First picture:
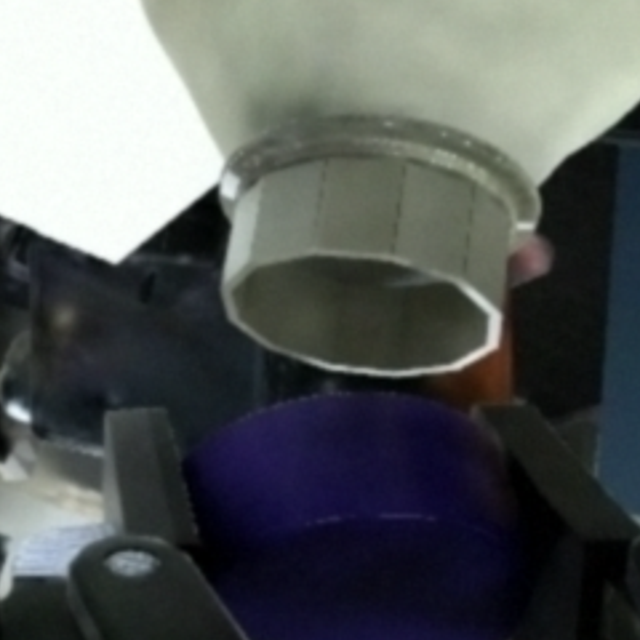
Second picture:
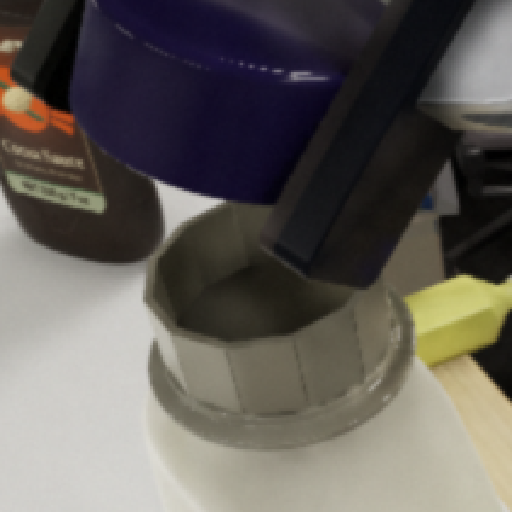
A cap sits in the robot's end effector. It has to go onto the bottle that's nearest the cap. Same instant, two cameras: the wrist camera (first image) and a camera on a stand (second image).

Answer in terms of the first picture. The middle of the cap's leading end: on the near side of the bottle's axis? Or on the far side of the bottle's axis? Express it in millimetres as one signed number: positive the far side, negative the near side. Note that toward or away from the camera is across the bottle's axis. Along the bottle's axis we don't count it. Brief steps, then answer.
The first picture: leading end at (327, 497), bottle at (357, 317)
The second picture: leading end at (223, 122), bottle at (260, 263)
Let g be the gap along the axis, d the offset away from the first picture's camera, and s the offset to the right in the first picture
s ≈ -0.4 mm
In the first picture it looks 21.9 mm out along the axis: 0.9 g + 0.44 d = 21.9
In the second picture it looks 19.2 mm out along the axis: 0.78 g - 0.45 d - 0.44 s = 19.2
Solving: g = 24.4 mm, d = -0.1 mm
Answer: -0.1

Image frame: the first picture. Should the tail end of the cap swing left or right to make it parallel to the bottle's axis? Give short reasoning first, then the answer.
Leading end at (327, 497)
10 mm back along its center line: (342, 569)
If it were straight, that would be at (315, 578)
The difference has a component of 24.7 px right
At about 8.95 px/mm, that's 24.7 / 8.95 = 2.8 mm
Its tail end leans asin(2.8 / 10) = 16° that way, so its leading end points left
Answer: left

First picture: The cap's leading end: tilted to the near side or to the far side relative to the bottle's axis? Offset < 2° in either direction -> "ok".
far side

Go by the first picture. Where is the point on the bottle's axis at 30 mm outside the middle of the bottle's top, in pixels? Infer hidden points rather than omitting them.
(324, 543)

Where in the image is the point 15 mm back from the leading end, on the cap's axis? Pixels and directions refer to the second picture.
(248, 16)

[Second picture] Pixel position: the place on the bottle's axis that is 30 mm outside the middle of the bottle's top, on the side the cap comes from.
(216, 87)

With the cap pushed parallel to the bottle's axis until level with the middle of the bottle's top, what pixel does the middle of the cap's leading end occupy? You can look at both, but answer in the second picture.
(258, 262)

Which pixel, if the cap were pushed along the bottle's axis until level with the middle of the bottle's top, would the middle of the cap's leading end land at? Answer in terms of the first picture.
(354, 317)
